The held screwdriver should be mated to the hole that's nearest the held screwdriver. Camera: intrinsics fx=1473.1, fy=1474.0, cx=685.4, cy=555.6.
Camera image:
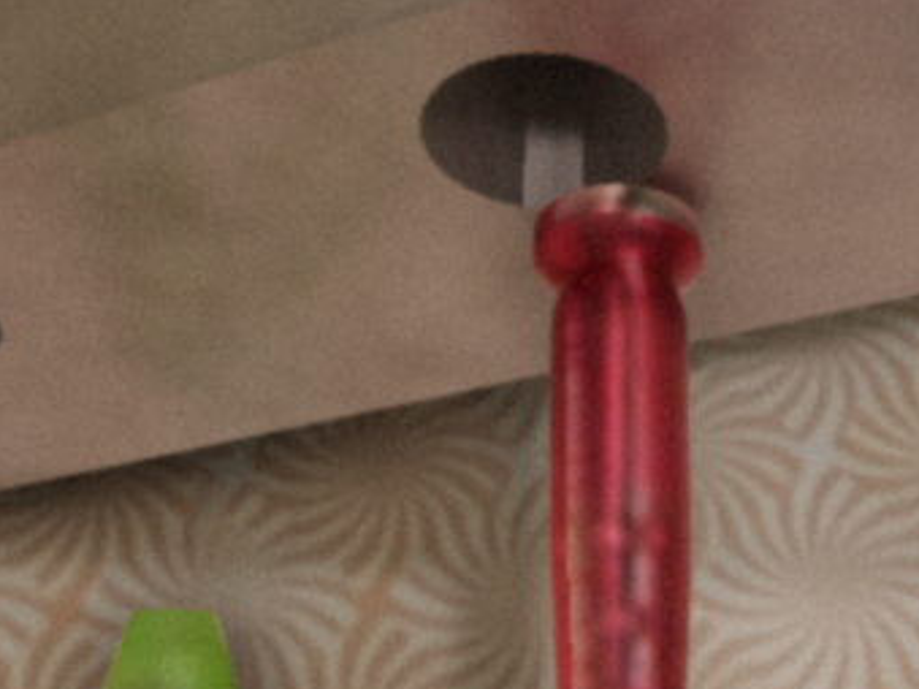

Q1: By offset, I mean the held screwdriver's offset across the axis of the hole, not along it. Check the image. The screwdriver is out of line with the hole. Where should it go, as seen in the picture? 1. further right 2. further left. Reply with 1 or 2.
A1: 2
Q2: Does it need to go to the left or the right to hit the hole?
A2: left
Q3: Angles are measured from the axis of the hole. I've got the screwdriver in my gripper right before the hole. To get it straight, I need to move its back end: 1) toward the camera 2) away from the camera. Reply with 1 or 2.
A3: 2
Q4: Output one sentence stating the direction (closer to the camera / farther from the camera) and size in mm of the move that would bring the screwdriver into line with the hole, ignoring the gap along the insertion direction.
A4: Move it 9.9 mm closer to the camera.
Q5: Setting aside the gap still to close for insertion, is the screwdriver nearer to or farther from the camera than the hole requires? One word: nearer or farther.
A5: farther
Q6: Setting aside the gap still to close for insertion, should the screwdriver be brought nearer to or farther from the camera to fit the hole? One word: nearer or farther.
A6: nearer
